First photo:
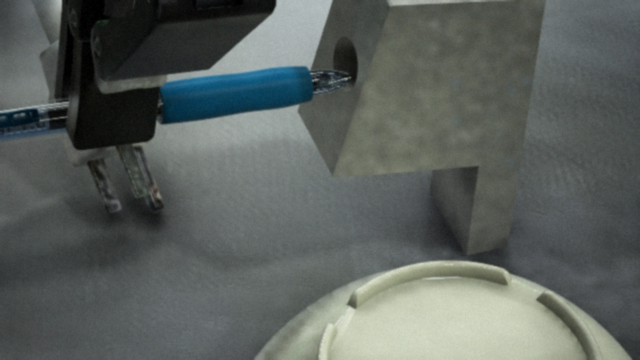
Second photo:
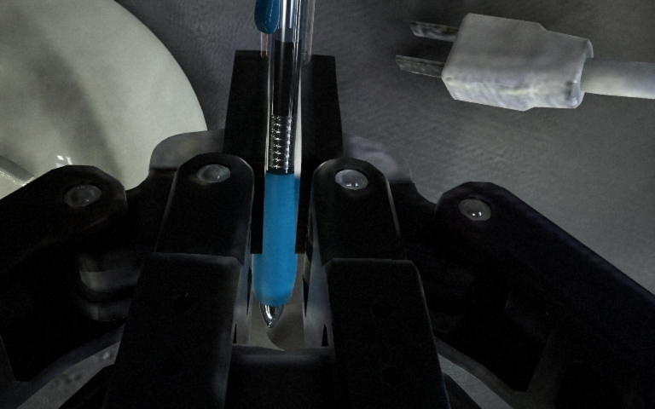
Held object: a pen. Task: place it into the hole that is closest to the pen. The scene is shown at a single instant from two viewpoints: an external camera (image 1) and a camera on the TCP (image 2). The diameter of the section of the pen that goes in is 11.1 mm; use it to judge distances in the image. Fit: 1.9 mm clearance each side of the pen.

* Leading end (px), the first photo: [348, 78]
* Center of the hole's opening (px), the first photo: [345, 64]
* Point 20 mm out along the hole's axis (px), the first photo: [279, 67]
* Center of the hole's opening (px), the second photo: [293, 327]
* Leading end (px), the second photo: [271, 324]
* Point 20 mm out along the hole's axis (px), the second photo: [296, 281]
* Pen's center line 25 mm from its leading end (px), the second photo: [274, 256]
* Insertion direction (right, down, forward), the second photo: [-0.07, 0.69, 0.72]
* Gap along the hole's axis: 1.5 mm
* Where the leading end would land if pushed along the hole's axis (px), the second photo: [271, 327]
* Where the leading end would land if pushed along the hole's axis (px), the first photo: [353, 77]
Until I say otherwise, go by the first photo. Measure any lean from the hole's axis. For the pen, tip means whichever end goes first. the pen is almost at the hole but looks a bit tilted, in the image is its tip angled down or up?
its tip is angled up.
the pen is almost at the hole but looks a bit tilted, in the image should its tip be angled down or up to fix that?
its tip should be angled down.
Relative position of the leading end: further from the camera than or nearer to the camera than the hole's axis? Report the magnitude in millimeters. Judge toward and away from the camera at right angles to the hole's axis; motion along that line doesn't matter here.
4.7 mm nearer
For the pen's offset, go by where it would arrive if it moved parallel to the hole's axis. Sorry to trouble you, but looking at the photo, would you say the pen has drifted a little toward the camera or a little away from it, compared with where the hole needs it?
toward
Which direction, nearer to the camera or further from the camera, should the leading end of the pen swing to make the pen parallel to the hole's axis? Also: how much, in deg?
5 degrees further
